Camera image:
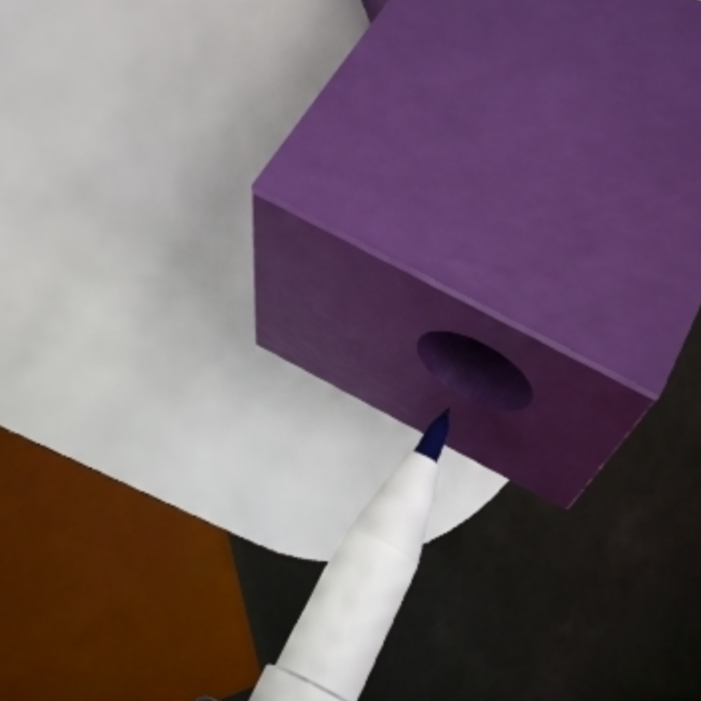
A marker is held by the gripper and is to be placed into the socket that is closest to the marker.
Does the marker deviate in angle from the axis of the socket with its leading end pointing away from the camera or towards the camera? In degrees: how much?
towards, 5.2 deg
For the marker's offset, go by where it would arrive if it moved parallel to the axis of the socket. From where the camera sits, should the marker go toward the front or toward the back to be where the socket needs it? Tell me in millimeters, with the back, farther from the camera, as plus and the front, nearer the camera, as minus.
-2.8 mm
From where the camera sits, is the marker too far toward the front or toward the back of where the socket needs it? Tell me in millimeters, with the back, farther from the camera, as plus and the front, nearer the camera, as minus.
+2.8 mm
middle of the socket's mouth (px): (473, 371)
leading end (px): (450, 406)
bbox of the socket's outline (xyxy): [416, 331, 533, 410]
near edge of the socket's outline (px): (488, 345)
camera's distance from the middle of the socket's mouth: 12.4 cm
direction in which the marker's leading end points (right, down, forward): [0.43, -0.82, 0.38]
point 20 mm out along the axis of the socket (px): (391, 522)
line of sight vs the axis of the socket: 64.1 deg
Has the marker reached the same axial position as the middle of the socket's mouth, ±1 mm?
no
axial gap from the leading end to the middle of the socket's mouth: 0.39 cm
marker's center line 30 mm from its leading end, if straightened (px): (318, 644)
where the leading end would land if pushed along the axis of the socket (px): (464, 379)
